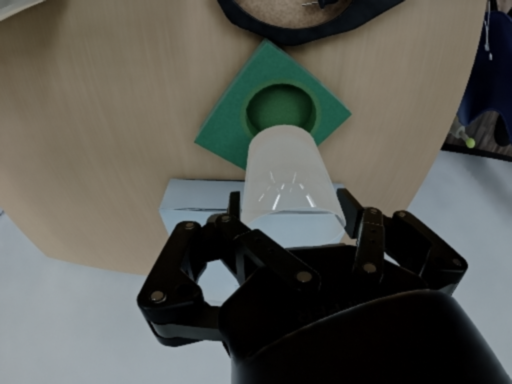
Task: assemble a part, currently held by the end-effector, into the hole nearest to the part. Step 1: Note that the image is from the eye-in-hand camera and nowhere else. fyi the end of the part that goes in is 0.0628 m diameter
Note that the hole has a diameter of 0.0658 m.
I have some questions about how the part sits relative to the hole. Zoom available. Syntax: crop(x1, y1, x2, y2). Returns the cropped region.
crop(150, 40, 400, 290)
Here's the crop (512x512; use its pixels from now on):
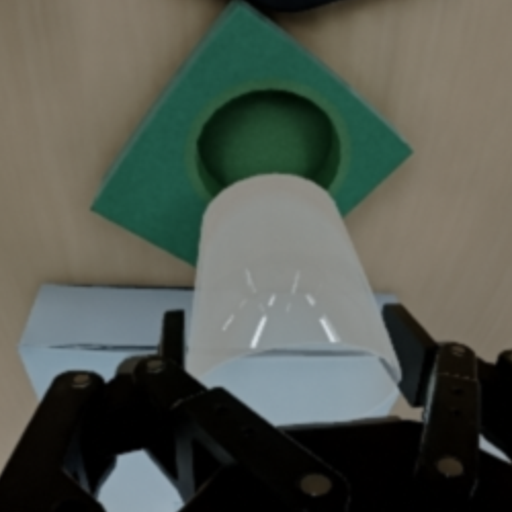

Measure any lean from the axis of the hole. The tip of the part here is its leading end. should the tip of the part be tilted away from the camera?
yes

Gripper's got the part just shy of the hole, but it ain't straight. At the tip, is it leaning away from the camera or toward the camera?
Toward

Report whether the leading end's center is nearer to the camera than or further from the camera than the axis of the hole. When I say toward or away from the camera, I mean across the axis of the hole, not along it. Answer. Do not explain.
Further

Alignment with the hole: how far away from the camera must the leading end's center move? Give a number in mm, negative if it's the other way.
-21.0
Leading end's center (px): (270, 228)
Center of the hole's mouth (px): (269, 158)
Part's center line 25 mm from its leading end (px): (277, 272)
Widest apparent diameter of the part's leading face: 139 px
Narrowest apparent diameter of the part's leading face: 98 px
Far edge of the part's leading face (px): (278, 271)
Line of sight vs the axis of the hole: 27°
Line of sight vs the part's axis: 45°
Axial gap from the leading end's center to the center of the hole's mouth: 24.5 mm
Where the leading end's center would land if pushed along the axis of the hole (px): (265, 198)
